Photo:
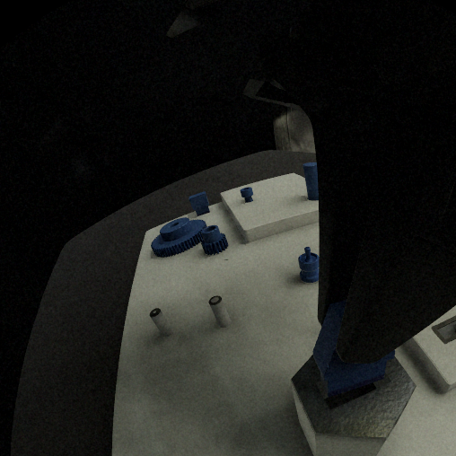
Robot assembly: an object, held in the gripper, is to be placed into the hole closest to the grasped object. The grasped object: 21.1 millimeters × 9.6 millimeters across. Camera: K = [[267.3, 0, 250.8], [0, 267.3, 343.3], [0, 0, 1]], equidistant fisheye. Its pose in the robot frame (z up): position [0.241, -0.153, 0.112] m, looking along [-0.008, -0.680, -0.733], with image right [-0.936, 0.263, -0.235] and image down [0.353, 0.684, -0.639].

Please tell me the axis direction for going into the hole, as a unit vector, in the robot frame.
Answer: [0.00, 0.00, -1.00]
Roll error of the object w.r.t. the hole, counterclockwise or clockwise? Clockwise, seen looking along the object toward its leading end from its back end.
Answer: Clockwise
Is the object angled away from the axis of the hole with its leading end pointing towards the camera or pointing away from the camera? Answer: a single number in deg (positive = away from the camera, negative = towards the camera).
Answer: -8.4
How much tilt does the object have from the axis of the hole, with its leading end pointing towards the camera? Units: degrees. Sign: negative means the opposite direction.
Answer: 8.4
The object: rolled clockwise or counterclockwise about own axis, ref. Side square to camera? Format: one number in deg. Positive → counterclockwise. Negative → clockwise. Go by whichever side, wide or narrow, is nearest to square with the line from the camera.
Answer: 26.5
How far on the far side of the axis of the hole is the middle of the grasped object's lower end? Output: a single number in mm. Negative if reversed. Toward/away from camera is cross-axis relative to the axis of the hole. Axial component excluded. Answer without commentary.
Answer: -0.2
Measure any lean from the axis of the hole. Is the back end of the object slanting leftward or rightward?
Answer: It slants leftward.
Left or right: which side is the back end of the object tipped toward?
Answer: Left
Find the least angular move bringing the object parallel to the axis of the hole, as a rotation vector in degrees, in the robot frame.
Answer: [-8, 3, 0]
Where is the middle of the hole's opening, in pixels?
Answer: x=354, y=382
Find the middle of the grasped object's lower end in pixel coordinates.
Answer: x=352, y=380
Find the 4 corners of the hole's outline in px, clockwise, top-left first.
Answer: x=315, y=383, x=375, y=357, x=391, y=381, x=329, y=410
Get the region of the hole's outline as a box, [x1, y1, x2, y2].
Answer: [315, 357, 391, 410]
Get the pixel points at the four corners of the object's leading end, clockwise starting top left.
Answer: x=321, y=381, x=374, y=364, x=383, y=378, x=328, y=397
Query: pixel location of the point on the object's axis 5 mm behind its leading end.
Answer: x=353, y=368
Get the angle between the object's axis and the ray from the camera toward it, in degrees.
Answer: 40.8 degrees
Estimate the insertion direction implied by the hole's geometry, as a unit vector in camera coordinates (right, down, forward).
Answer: [0.23, 0.64, 0.73]
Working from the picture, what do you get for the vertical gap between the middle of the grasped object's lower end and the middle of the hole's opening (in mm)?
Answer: 1.7 mm
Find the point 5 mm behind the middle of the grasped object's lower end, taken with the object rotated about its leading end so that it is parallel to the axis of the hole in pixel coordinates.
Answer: x=353, y=370
